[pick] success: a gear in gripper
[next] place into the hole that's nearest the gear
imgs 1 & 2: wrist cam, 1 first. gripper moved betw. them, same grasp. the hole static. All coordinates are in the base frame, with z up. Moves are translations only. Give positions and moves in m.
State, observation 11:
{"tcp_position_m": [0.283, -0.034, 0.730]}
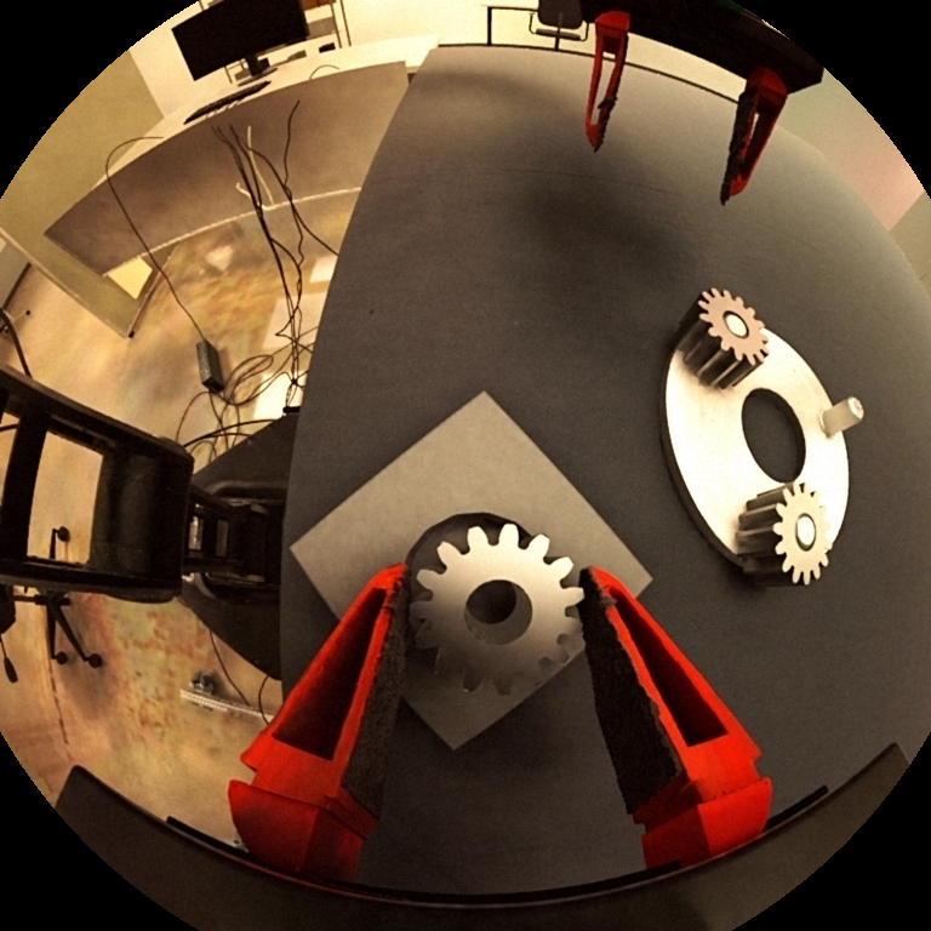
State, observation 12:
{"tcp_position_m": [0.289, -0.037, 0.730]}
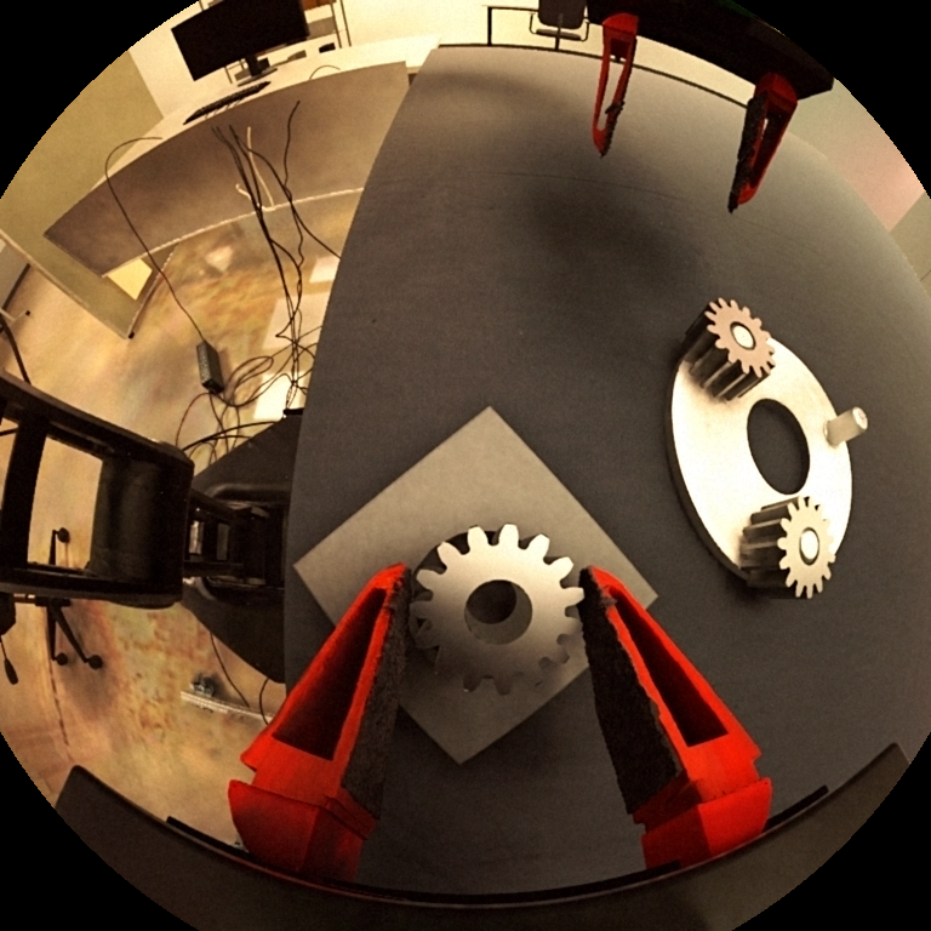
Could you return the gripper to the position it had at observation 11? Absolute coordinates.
[0.283, -0.034, 0.730]
